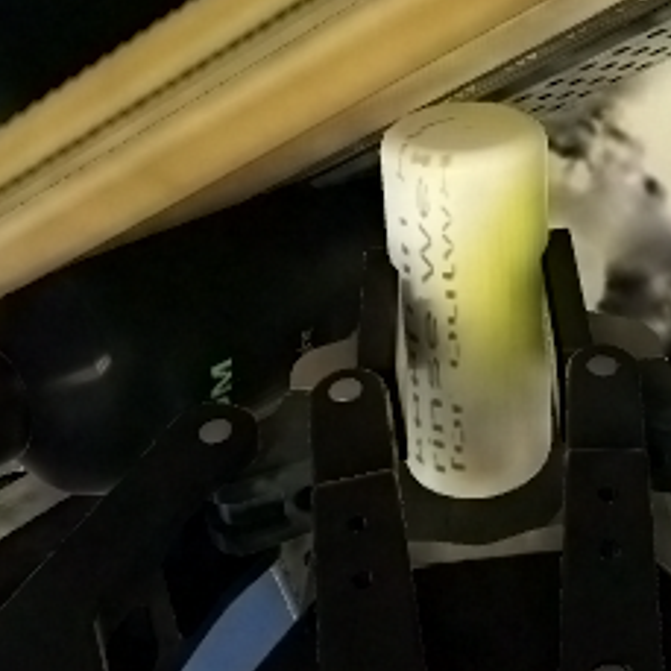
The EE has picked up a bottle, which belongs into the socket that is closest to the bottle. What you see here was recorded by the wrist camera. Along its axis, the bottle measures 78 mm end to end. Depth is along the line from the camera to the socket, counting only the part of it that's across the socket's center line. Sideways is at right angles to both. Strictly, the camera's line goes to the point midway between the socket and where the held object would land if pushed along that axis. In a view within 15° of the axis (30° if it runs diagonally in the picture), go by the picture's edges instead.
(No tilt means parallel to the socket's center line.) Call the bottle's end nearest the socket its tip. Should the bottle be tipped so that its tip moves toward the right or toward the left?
Its tip should move toward the right.
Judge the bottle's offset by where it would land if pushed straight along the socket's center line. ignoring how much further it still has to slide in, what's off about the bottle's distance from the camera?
it's too close
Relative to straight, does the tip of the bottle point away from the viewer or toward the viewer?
away
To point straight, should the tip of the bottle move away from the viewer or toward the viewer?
toward
